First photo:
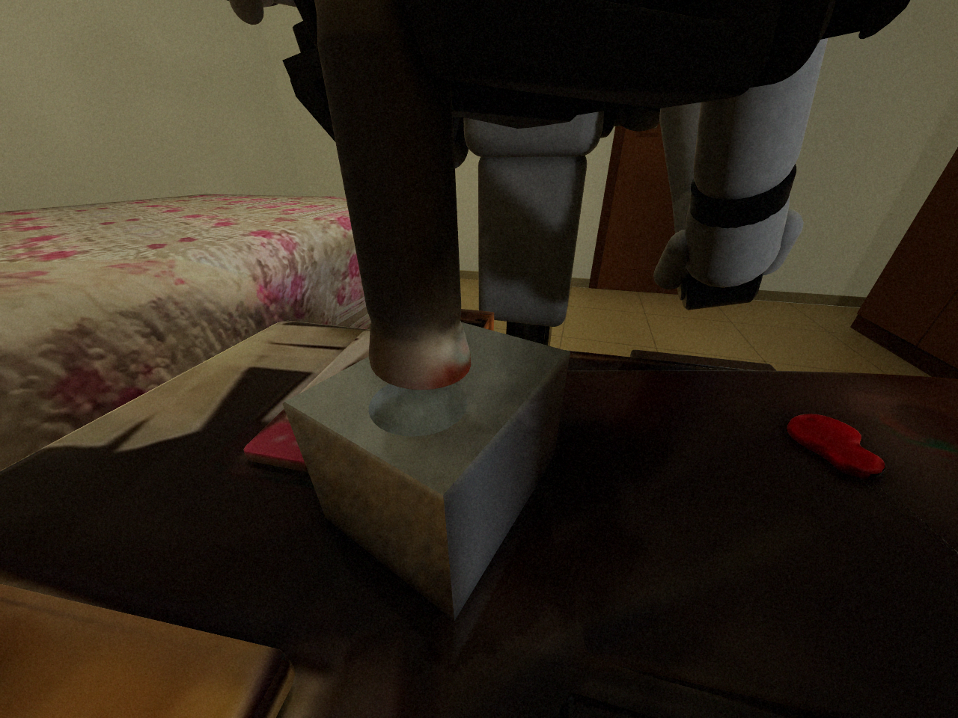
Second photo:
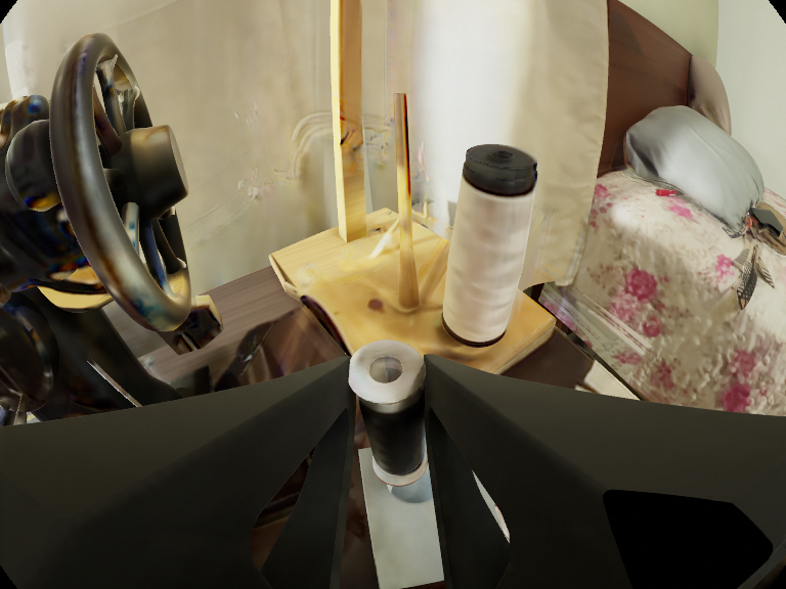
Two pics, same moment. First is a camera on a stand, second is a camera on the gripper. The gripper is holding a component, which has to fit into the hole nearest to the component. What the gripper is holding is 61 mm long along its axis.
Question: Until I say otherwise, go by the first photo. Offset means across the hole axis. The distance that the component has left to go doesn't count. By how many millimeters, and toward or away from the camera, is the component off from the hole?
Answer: 5.4 mm toward the camera.
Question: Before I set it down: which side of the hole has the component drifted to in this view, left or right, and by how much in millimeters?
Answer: Right, 1.9 millimeters
